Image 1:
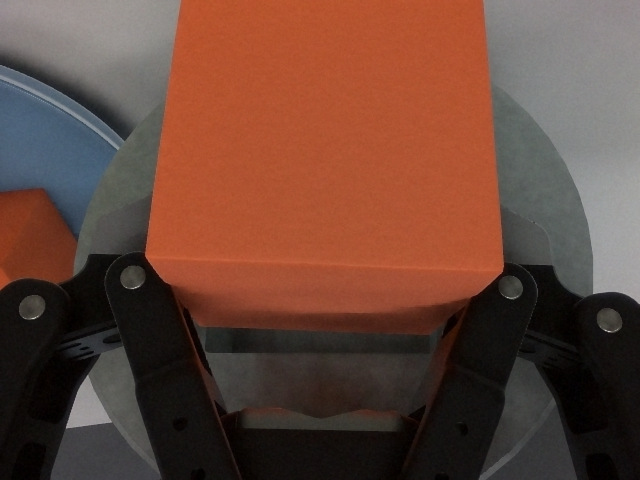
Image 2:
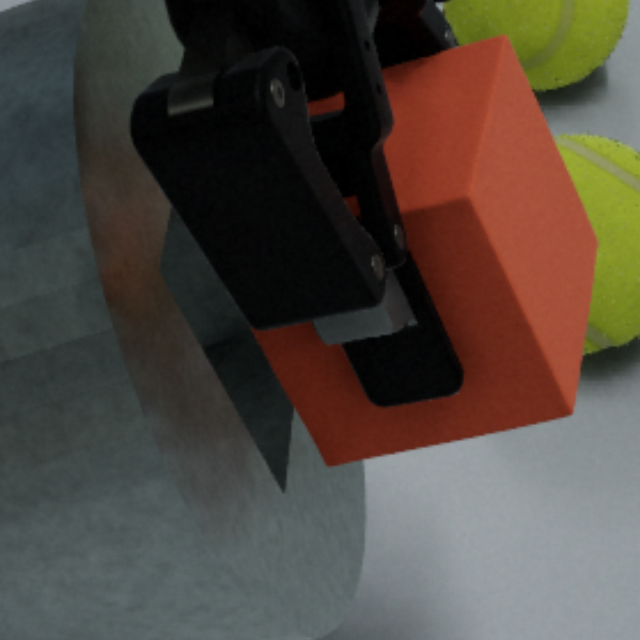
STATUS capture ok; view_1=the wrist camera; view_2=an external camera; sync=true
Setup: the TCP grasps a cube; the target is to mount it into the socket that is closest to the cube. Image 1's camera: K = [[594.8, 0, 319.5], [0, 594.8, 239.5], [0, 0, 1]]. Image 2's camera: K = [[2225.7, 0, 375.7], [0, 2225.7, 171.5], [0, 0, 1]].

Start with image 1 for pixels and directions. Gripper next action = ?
Swing the cube's tail end 8° left and 3° farther from the camera, pivoting on its leading end. Then guide it straight in.
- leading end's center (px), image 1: [319, 224]
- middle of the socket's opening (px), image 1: [321, 244]
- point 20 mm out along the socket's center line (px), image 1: [313, 218]
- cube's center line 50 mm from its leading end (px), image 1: [327, 132]
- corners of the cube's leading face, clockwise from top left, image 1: [219, 124], [425, 134], [432, 336], [198, 327]
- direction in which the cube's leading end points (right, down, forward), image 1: [-0.03, 0.35, 0.94]
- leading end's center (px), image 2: [298, 280]
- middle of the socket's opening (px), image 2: [237, 295]
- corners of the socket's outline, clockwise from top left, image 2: [191, 104], [303, 316], [284, 496], [158, 271]
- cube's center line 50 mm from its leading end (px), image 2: [501, 232]
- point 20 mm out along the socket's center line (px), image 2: [317, 270]
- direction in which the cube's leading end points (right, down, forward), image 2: [-0.91, 0.23, 0.36]
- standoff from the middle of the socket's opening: 1.53 cm
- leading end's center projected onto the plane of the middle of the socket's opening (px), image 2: [237, 299]
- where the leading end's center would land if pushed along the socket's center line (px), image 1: [325, 243]
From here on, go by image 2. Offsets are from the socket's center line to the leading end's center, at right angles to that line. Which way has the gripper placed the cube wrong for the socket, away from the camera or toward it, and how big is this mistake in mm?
Toward the camera, 0.9 mm.
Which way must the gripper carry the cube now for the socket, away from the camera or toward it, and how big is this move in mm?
Away from the camera, 0.9 mm.
